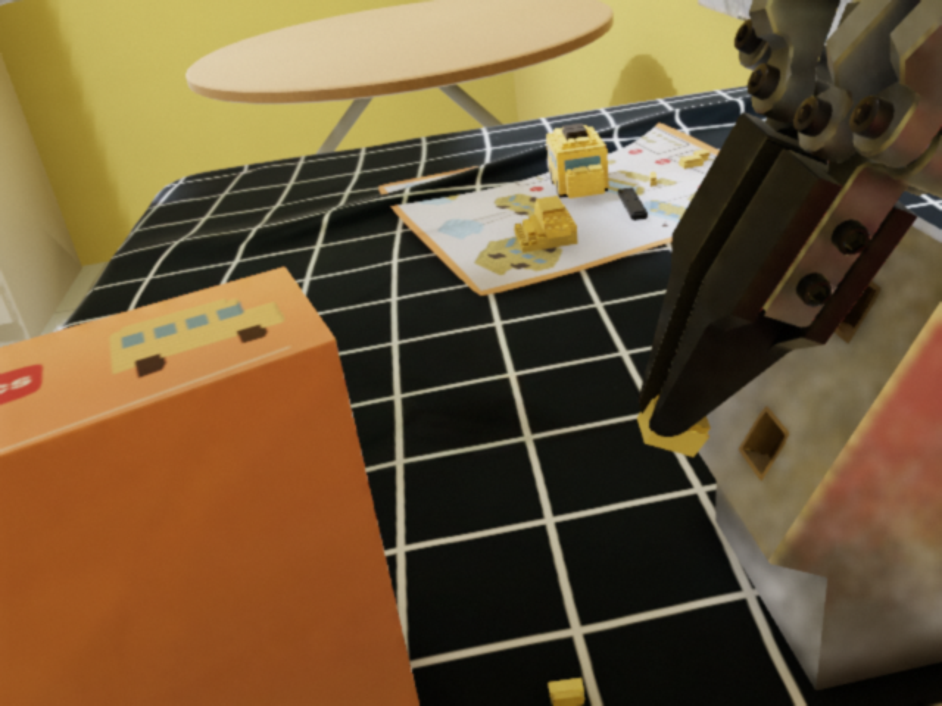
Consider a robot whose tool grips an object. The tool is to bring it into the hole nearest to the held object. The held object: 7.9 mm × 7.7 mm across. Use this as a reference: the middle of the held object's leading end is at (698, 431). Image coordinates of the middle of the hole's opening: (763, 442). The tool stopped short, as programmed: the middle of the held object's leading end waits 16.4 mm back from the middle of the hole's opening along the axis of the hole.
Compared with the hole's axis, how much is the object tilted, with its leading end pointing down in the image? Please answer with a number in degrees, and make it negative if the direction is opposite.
0
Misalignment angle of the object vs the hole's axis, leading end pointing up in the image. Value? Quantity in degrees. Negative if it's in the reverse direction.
0
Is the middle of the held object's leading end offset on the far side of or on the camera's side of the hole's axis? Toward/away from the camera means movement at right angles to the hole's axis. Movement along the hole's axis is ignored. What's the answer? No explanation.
camera's side
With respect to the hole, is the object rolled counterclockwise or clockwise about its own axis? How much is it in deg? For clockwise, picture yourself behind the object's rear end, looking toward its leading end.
clockwise, 11°
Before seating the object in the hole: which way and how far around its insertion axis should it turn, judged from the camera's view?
counterclockwise 11°
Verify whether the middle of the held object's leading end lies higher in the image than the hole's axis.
no
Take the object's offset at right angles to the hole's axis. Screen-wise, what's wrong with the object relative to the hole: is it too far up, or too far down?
It's too far down on the screen.
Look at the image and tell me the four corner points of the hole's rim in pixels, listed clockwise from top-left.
(765, 410), (786, 435), (761, 475), (742, 448)
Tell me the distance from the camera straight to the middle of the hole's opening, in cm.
19.5 cm
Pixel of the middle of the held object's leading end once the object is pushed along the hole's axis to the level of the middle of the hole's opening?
(764, 450)
